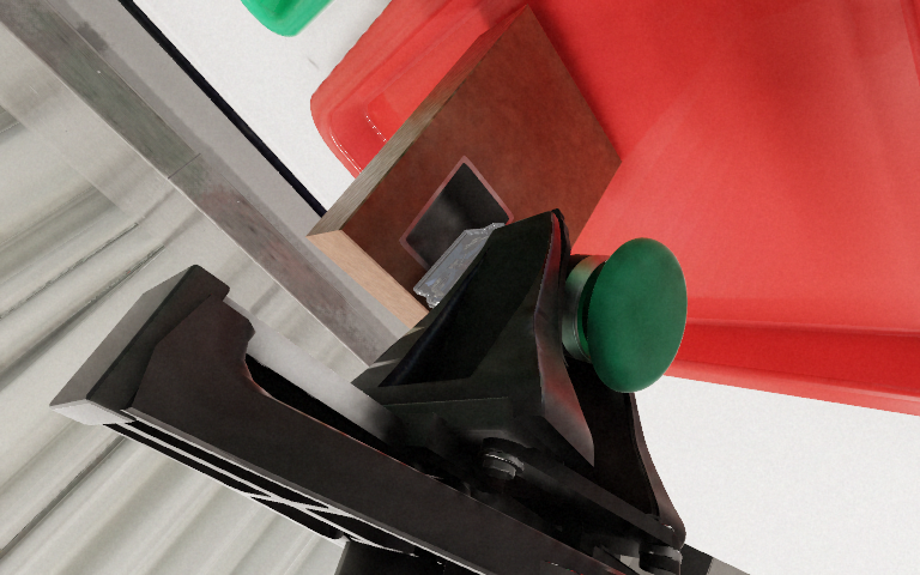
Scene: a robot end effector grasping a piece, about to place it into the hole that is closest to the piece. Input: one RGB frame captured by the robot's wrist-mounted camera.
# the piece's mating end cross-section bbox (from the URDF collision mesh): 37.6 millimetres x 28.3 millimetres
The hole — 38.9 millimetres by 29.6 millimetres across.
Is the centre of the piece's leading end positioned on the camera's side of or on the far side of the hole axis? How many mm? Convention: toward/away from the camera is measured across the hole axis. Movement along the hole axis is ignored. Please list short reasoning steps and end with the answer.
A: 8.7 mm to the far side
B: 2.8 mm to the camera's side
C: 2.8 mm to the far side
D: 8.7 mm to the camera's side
Leading end at x=460, y=286, hole at x=461, y=228
Gap along the axis ≈ 1.6 mm
Pushed straight in, it lands at x=458, y=286
Its miss has a component of 6.3 px towards the camera
Scale that way ≈ 2.22 px/mm
Offset = 6.3 / 2.22 = 2.8 mm
Final answer: B
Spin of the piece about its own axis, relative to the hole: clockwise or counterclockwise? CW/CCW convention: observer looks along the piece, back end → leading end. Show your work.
Across its leading end, its midline runs from x=435, y=317 to x=484, y=257
Matched to the hole, that would run from x=437, y=319 to x=482, y=255
So it's rolled about 5° clockwise
Final answer: clockwise
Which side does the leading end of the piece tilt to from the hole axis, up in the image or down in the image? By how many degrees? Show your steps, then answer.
Leading end at x=460, y=286
50 mm back along its center line: x=570, y=304
If it were straight, that would be at x=568, y=290
The difference has a component of 13.9 px down in the image
At about 3.62 px/mm, that's 13.9 / 3.62 = 3.8 mm
Its back end leans asin(3.8 / 50) = 4° that way, so its leading end points up in the image
Final answer: up, 4°
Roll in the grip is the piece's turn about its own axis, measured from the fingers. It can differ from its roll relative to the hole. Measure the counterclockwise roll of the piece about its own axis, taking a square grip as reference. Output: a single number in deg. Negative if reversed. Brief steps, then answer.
Across its leading end, its midline runs from x=435, y=317 to x=484, y=257
Square in the fingers, that would run from x=438, y=320 to x=482, y=254
So it's rolled about 7° clockwise
Final answer: -7
